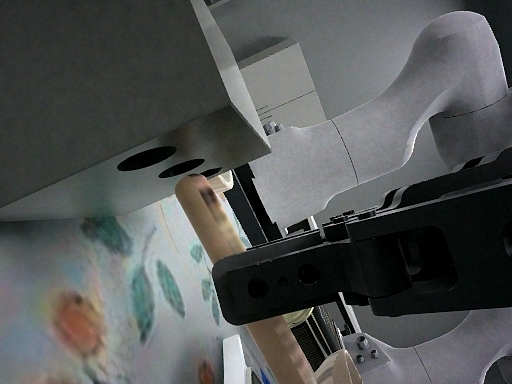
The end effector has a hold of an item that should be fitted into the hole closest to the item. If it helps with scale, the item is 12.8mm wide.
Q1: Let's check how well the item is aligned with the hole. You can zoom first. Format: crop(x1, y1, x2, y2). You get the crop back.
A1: crop(110, 130, 270, 290)
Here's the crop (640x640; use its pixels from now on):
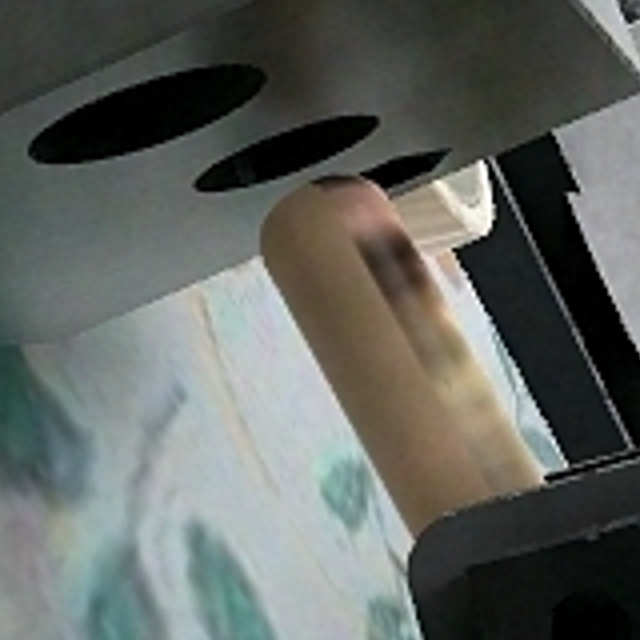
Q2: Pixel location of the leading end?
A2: (304, 190)
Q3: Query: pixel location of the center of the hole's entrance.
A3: (287, 154)
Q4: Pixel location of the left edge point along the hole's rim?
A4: (193, 188)
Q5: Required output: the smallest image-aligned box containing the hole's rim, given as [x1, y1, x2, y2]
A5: [193, 114, 379, 192]
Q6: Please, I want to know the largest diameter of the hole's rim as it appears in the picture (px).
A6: 197 px
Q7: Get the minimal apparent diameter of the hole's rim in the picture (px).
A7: 42 px
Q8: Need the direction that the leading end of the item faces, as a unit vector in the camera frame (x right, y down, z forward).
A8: [-0.49, -0.86, 0.12]
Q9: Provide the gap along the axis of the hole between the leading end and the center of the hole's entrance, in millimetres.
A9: 2.8 mm
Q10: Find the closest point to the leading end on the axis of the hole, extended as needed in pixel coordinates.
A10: (298, 182)
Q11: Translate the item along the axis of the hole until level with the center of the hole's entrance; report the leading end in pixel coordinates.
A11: (293, 163)
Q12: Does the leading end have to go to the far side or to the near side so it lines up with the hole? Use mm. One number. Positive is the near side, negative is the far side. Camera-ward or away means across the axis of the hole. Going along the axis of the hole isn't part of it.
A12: 4.5
